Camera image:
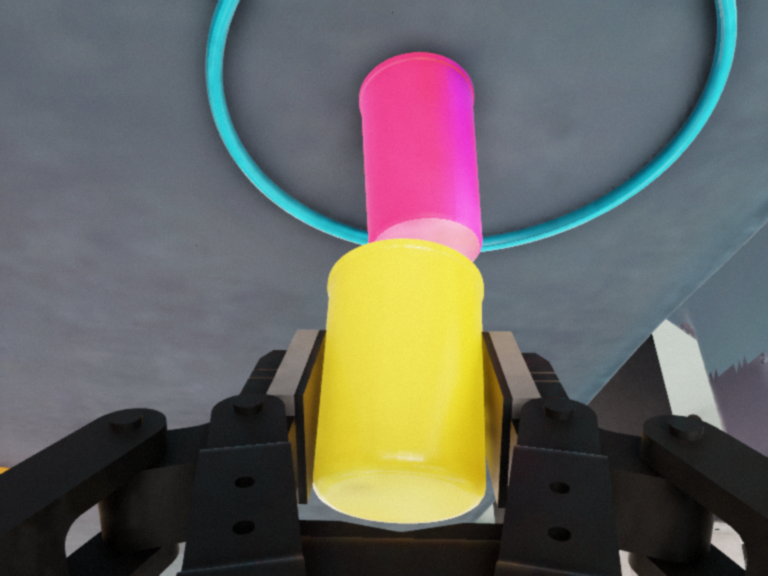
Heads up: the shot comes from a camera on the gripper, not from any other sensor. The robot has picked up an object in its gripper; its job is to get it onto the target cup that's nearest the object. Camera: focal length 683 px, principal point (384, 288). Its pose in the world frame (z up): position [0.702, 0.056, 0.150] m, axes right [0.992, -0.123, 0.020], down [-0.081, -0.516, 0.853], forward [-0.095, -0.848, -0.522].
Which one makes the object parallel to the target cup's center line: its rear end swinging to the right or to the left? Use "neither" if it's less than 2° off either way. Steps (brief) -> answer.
Leading end at (405, 288)
50 mm back along its center line: (398, 492)
If it were straight, that would be at (414, 498)
The difference has a component of 15.0 px to the left
At about 5.0 px/mm, that's 15.0 / 5.0 = 3.0 mm
Its rear end leans asin(3.0 / 50) = 3° that way, so its leading end points to the right
Final answer: right

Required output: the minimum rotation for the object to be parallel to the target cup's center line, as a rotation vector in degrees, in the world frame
[5, 3, 0]

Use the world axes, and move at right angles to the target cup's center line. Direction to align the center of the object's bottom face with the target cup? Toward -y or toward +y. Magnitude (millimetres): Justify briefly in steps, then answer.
Move to the right ≈ 5.5 mm, along [1.00, -0.05, 0.00]
Move further from the camera ≈ 0.4 mm, along [-0.05, -1.00, 0.00]
y: 5.5 × -0.05 + 0.4 × -1.0 = -0.7 mm
Final answer: -y, 0.7 mm

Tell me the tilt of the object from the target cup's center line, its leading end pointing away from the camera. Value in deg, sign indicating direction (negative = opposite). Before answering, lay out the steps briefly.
Leading end at (405, 288)
50 mm back along its center line: (398, 492)
If it were straight, that would be at (414, 498)
The difference has a component of 5.4 px nearer to the camera
At about 1.32 px/mm, that's 5.4 / 1.32 = 4.1 mm
Its rear end leans asin(4.1 / 50) = 5° that way, so its leading end points further from the camera
Final answer: 5

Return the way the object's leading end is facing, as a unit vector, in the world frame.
[0.06, -0.09, -0.99]

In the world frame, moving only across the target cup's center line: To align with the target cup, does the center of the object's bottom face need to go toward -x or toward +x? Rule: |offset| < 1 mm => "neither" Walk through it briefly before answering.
Move to the right ≈ 5.5 mm, along [1.00, -0.05, 0.00]
Move further from the camera ≈ 0.4 mm, along [-0.05, -1.00, 0.00]
x: 5.5 × 1.0 + 0.4 × -0.05 = 5.5 mm
Final answer: +x

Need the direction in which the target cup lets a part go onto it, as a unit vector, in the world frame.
[0.00, 0.00, -1.00]

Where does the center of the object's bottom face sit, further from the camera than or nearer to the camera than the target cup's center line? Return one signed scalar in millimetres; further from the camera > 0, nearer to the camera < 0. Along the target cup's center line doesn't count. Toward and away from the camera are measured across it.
-0.4

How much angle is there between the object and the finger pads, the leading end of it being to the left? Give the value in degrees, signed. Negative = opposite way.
-1

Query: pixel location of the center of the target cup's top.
(426, 253)

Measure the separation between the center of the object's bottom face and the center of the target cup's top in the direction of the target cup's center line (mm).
10.0 mm

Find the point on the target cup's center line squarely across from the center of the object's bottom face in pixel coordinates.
(428, 287)
